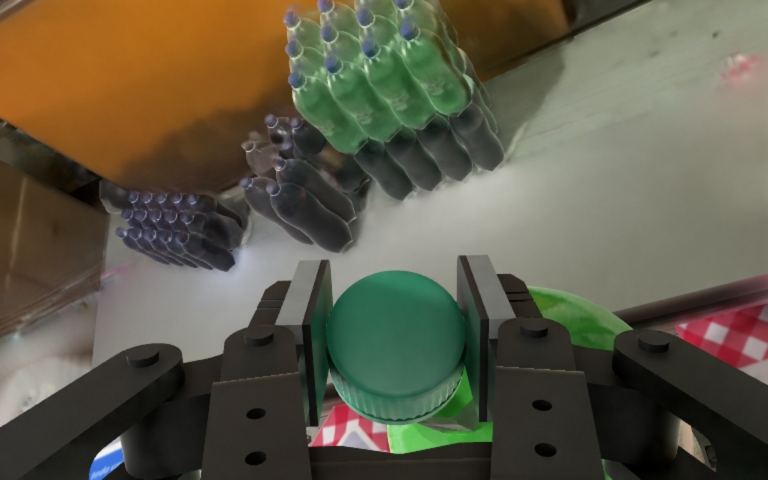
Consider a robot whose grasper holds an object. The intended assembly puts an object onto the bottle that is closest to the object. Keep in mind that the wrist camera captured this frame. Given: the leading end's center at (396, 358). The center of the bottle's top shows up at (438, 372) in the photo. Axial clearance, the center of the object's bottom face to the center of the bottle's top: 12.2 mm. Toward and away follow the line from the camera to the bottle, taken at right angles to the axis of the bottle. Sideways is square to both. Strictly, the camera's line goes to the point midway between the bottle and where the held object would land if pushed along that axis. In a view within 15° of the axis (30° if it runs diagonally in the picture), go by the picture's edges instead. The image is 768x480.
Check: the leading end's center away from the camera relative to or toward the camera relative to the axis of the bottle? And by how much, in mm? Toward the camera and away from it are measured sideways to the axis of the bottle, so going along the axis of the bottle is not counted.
away, 5.5 mm
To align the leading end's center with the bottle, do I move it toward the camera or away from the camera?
toward
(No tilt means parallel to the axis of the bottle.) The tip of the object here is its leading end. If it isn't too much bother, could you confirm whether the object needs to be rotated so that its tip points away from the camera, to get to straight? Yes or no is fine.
No
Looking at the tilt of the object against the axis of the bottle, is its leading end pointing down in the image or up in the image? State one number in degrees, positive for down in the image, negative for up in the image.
18.9
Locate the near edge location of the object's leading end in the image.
(452, 397)
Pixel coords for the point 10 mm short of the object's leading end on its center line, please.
(396, 341)
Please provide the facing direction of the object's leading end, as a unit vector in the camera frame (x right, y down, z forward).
[0.03, 0.53, 0.85]
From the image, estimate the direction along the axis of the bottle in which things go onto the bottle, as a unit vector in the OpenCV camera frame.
[0.44, 0.38, 0.82]
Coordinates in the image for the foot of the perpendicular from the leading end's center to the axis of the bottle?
(419, 361)
